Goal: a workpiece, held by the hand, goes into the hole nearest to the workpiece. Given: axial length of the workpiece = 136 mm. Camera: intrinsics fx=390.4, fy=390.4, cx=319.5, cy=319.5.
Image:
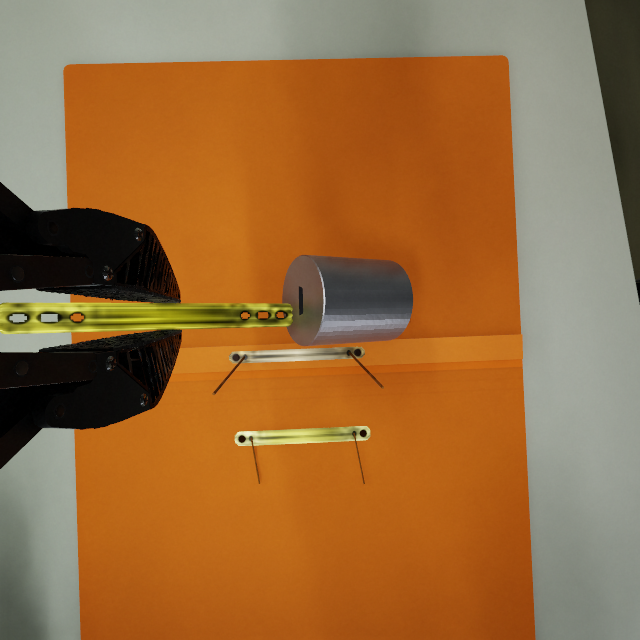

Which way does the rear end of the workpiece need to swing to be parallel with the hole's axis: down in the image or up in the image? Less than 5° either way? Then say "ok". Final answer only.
ok

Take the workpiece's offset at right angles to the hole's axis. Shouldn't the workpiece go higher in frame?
Yes

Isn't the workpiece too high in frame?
No

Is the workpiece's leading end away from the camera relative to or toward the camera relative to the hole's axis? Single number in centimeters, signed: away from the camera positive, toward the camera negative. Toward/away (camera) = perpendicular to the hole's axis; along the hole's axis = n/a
+1.01

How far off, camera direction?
10.1 mm too far from the camera.

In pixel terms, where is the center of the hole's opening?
(300, 300)

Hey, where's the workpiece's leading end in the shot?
(292, 315)

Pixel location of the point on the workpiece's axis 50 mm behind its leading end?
(205, 316)

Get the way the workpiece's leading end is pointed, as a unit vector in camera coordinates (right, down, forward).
[0.88, -0.02, 0.48]

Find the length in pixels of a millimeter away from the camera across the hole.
0.8

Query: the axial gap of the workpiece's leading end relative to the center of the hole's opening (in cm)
0.06 cm

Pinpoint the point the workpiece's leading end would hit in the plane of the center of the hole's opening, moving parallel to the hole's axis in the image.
(293, 314)

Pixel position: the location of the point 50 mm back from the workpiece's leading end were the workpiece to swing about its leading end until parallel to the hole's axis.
(206, 316)

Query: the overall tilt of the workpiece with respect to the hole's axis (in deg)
1°
